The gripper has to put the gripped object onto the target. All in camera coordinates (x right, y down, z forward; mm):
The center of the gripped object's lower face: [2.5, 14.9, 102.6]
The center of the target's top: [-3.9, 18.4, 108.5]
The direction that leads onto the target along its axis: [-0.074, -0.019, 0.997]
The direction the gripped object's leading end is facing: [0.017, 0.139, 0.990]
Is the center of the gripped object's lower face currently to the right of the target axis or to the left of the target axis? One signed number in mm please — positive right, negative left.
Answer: 6

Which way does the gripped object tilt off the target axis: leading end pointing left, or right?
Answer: Right

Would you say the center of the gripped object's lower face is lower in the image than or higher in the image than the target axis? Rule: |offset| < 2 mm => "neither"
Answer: Higher

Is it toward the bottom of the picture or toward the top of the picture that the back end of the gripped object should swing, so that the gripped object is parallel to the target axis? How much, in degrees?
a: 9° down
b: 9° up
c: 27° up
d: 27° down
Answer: a
